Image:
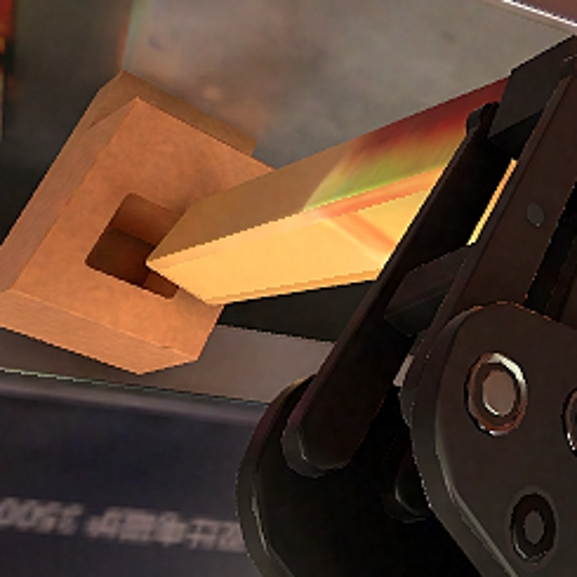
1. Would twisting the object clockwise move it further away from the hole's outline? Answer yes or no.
Yes
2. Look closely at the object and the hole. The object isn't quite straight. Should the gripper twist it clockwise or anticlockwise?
anticlockwise
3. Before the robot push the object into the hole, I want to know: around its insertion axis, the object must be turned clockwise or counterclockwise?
Counterclockwise
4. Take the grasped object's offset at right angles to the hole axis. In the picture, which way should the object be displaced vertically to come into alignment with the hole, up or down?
Up
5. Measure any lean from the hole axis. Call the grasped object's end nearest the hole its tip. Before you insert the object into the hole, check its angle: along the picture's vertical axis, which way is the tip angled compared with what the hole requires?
Up
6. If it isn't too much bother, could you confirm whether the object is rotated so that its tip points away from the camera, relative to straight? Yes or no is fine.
Yes
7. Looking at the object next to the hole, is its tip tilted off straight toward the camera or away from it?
Its tip is tilted off away from the camera.
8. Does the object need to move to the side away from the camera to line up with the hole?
No
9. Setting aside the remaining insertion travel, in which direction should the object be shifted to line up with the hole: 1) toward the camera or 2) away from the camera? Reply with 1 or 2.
1
